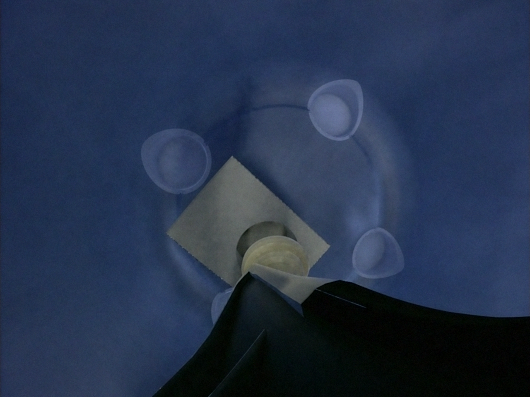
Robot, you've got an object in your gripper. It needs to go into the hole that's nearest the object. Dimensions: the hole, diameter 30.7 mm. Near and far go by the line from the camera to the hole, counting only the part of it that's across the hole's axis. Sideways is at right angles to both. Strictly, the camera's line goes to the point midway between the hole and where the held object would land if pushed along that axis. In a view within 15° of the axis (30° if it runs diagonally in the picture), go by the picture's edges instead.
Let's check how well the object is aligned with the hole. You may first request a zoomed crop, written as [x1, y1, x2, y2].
[190, 170, 330, 310]
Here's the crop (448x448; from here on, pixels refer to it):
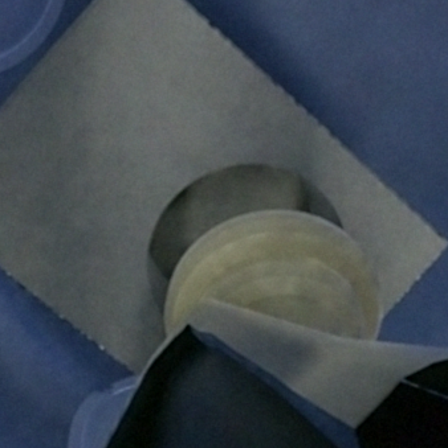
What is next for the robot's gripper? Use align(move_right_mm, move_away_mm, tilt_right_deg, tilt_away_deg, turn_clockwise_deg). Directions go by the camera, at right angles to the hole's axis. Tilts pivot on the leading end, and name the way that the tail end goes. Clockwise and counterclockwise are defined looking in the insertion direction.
align(-0.2, 1.7, 8, -5, 0)
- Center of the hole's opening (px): (249, 262)
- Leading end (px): (272, 304)
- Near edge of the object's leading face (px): (226, 219)
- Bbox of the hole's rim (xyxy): [147, 163, 347, 354]
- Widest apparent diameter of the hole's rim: 203 px
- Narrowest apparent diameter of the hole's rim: 188 px
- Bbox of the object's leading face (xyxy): [166, 208, 375, 389]
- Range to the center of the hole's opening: 11.2 cm
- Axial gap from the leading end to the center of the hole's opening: 21.5 mm
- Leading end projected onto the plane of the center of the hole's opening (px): (245, 252)
